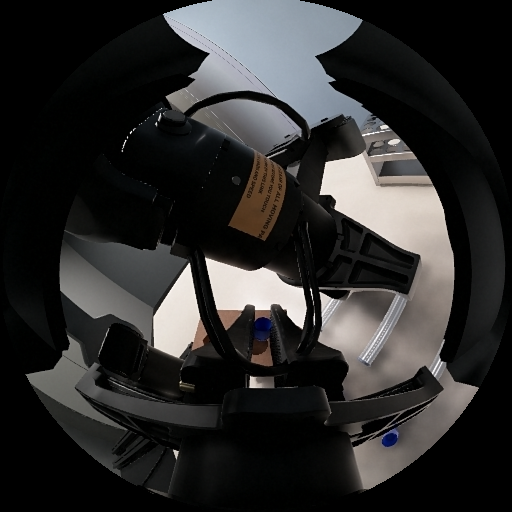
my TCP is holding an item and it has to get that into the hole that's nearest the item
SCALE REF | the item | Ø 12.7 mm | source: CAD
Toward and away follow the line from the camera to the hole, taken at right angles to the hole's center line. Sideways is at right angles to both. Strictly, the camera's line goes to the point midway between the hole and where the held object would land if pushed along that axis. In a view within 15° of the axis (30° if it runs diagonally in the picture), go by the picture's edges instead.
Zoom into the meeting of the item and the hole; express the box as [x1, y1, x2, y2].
[210, 300, 310, 400]
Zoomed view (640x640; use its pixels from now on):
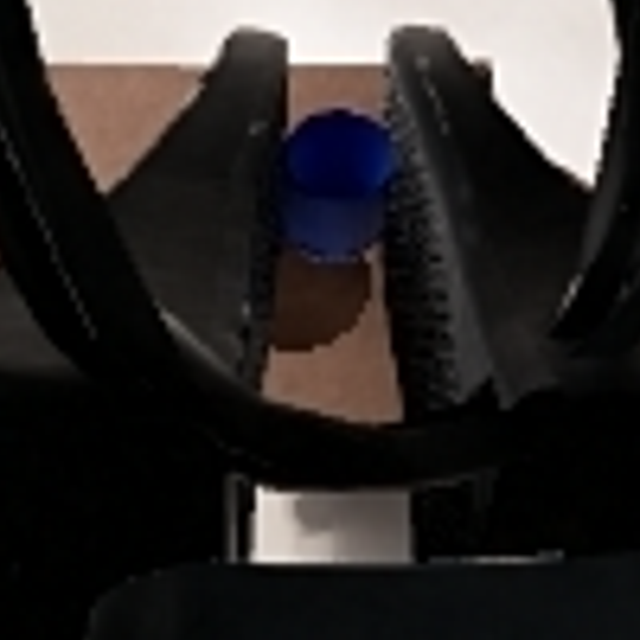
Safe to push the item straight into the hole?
Not yet. Tilt the item's rear end 15° left, pivoting on its leading end. Shift the item 7.1 mm left. Then slide it straight in.
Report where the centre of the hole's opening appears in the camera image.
(299, 283)
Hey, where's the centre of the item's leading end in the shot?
(332, 224)
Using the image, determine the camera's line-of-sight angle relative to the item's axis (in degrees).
26°
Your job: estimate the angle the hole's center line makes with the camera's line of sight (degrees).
21°
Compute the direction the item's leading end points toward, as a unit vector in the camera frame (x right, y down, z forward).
[-0.02, 0.78, 0.62]
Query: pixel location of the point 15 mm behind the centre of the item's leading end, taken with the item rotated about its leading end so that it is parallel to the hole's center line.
(305, 176)
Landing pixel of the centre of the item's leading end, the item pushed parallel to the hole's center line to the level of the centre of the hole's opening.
(350, 256)
